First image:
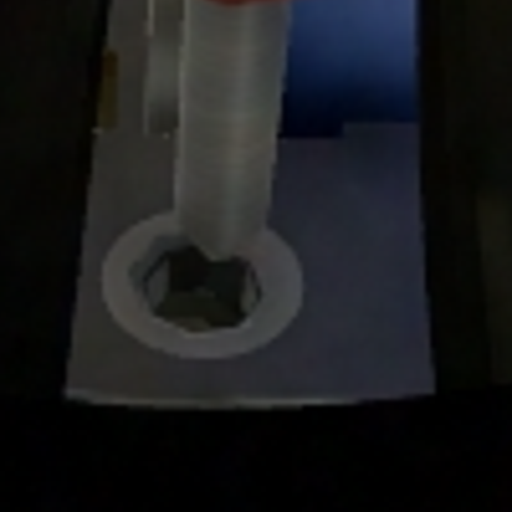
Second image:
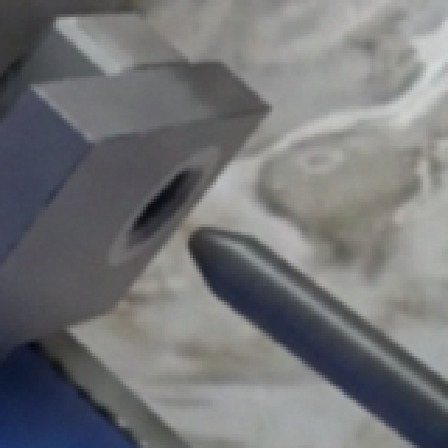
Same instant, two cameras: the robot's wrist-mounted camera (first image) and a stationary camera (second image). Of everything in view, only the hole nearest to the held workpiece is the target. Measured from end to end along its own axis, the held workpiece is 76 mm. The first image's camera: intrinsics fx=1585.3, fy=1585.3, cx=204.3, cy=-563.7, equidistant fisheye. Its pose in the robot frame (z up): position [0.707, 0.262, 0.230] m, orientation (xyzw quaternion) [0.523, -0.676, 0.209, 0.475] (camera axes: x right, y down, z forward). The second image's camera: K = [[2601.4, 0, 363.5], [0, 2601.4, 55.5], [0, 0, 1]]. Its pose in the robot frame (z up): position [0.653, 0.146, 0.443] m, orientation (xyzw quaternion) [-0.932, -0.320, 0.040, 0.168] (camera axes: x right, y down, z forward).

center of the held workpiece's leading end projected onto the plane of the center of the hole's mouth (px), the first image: (215, 282)
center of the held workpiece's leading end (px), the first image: (218, 247)
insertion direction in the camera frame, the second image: [-0.73, -0.65, 0.21]
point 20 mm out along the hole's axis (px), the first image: (215, 109)
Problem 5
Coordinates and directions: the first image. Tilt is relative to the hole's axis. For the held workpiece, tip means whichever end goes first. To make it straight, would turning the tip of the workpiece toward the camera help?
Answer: Yes
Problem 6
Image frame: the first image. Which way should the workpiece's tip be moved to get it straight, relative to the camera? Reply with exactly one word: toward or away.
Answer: toward
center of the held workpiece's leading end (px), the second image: (193, 235)
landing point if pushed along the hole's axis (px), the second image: (161, 205)
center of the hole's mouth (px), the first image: (202, 280)
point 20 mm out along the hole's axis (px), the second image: (309, 339)
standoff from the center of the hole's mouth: 5 mm
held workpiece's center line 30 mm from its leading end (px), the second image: (434, 416)
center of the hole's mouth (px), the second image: (164, 205)
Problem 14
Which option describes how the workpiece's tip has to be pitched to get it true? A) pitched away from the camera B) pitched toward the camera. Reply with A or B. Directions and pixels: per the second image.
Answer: B
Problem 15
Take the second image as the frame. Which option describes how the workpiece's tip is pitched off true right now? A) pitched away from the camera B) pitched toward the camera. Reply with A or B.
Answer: A
